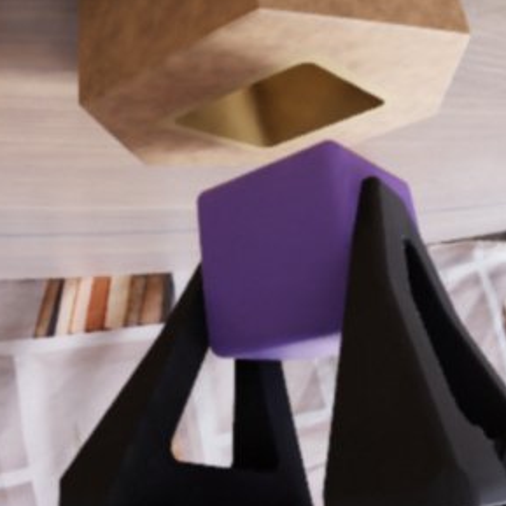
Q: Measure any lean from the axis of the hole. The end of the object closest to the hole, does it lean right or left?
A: It leans right.
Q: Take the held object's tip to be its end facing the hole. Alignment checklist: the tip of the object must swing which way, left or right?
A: left
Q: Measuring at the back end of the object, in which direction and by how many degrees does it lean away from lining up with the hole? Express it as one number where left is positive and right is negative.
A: +2°
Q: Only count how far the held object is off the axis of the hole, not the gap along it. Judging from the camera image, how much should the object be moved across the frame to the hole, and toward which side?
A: 2.3 mm toward the left
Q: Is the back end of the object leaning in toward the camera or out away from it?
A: toward
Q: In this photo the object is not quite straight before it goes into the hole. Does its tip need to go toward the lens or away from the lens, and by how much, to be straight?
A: Toward the lens, 9°
